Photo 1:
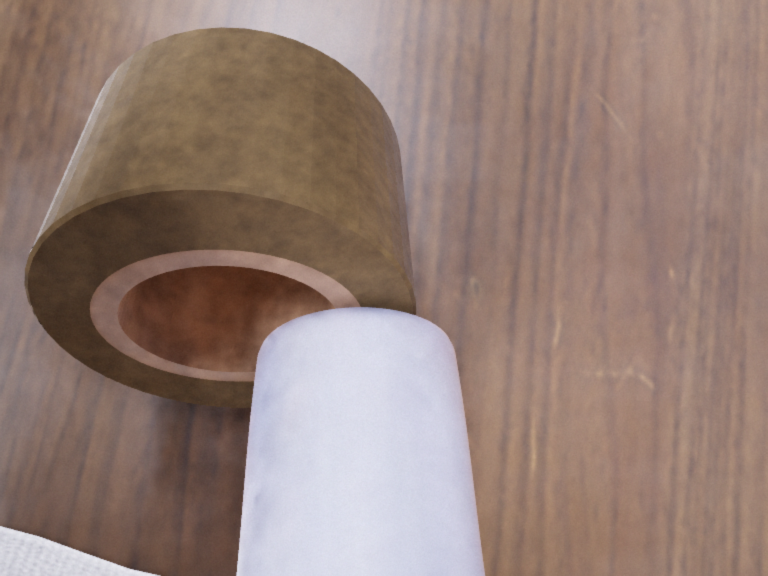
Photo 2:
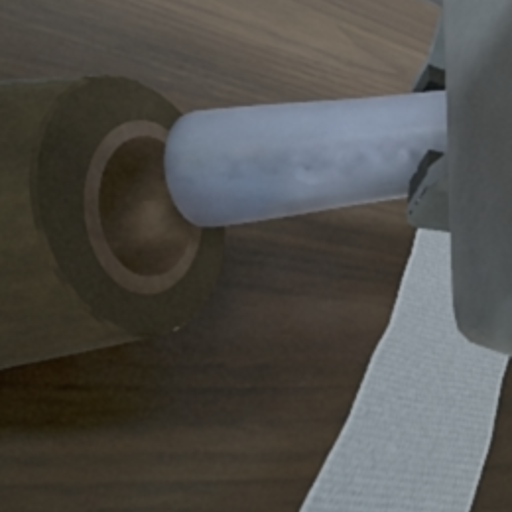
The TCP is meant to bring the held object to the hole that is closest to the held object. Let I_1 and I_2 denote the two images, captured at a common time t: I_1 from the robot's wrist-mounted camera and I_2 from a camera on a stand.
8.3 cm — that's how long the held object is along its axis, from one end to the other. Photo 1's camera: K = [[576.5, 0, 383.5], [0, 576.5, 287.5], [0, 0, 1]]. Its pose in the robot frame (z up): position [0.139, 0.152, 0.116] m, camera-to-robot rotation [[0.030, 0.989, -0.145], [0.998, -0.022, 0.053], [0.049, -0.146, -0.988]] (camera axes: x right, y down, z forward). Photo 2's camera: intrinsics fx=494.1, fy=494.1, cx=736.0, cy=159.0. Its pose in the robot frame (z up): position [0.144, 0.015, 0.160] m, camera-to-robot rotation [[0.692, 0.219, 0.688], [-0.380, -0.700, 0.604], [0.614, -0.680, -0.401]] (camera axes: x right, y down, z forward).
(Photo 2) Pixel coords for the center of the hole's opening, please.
(152, 204)
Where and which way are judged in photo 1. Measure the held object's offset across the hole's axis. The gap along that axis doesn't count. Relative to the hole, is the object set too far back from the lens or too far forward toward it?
Too far back from the lens, 6.7 mm.
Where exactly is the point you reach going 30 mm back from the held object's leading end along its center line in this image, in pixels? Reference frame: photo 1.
(360, 525)
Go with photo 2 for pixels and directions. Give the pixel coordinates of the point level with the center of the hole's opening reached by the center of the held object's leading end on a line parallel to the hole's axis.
(198, 169)
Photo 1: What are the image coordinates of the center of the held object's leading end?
(357, 353)
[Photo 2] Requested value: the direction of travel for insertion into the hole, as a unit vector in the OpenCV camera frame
[-0.90, 0.15, -0.40]
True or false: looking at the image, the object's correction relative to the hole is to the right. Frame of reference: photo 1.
False
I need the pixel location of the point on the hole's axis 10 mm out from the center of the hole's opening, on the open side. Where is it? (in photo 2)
(208, 197)
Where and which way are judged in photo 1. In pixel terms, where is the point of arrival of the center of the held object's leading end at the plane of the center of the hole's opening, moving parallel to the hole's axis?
(357, 351)
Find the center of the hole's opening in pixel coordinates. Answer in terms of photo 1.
(232, 325)
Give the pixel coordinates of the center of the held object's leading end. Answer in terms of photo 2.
(199, 169)
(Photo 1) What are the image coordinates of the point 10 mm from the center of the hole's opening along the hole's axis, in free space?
(224, 378)
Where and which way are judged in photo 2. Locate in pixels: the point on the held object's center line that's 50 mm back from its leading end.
(409, 144)
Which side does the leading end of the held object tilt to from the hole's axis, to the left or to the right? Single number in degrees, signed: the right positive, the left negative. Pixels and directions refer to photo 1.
0
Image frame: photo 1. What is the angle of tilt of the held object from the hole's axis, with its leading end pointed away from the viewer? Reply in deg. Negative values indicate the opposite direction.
0
